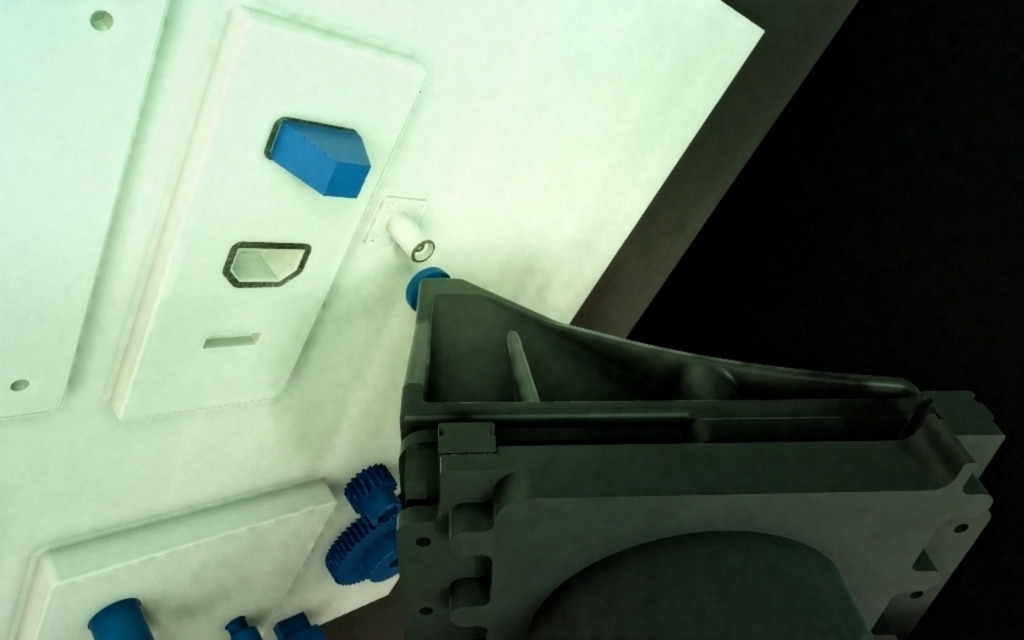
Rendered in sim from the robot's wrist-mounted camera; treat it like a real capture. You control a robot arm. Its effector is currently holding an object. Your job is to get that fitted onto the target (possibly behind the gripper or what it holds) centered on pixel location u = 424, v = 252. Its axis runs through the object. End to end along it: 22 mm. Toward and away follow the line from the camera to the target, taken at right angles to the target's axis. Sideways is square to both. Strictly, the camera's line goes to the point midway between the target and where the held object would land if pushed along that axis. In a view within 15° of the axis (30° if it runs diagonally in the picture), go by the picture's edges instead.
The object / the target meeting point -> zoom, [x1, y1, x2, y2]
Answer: [340, 230, 460, 350]
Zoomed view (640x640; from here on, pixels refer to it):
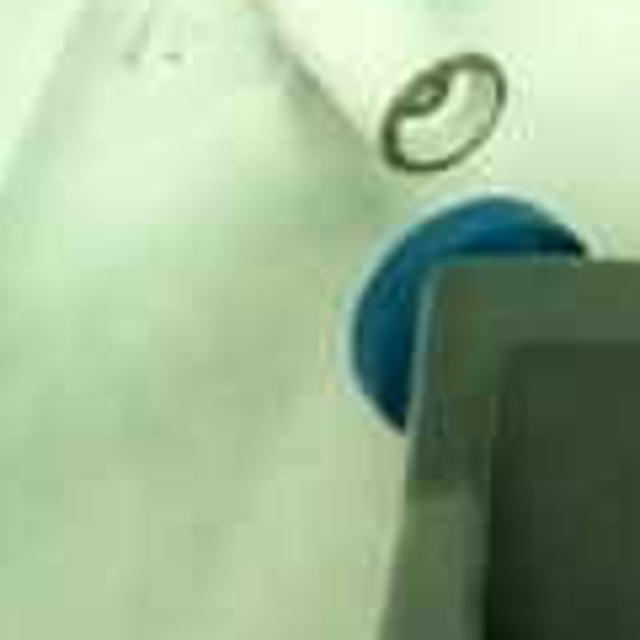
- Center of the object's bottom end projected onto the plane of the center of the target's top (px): [362, 195]
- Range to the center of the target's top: 21.8 cm
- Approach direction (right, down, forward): [-0.60, -0.65, 0.46]
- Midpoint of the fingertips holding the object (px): [552, 380]
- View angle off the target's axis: 54°
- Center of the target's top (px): [448, 118]
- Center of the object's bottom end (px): [461, 309]

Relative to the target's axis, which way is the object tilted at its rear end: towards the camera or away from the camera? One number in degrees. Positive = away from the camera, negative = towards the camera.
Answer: -13

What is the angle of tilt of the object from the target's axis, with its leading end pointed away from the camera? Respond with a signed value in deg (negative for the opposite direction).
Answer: 13
